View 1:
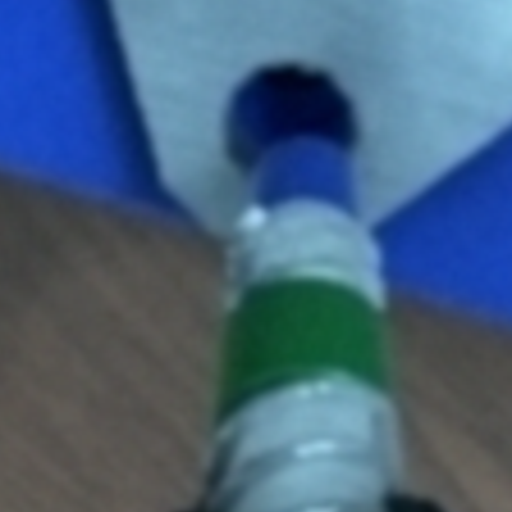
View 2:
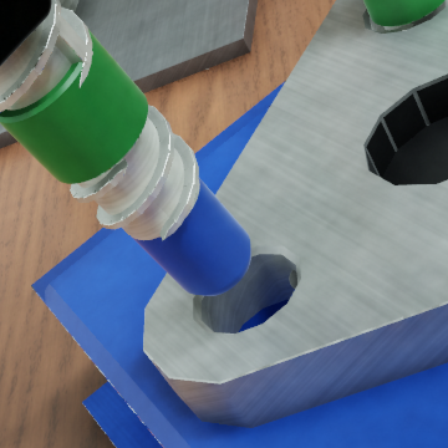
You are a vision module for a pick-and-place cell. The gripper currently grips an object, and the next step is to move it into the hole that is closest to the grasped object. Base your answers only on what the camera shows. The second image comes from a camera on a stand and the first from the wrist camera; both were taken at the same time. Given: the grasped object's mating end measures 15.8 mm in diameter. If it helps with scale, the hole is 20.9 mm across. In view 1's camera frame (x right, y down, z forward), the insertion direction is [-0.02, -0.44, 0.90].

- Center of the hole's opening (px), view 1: (290, 128)
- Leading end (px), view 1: (305, 170)
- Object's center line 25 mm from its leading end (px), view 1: (304, 268)
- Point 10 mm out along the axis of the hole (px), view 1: (288, 150)
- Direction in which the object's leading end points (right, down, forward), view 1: [-0.02, -0.58, 0.81]
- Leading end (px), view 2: (222, 268)
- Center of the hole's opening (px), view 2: (245, 288)
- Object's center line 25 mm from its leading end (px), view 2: (146, 187)
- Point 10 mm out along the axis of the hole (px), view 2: (223, 253)
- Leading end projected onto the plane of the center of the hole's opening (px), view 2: (245, 303)
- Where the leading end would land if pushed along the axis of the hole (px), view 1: (305, 147)
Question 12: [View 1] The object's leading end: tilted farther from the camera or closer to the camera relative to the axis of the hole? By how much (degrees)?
9 deg closer
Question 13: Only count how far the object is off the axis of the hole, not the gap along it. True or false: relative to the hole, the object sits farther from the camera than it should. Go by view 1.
True
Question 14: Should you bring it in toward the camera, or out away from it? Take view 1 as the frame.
In toward the camera
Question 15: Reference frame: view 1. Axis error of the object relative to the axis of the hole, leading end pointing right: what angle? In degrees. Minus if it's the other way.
-1
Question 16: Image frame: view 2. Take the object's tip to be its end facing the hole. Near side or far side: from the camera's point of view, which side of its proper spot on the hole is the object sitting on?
Near side
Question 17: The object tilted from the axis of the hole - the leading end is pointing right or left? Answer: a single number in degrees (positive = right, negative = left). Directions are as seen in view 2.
+8
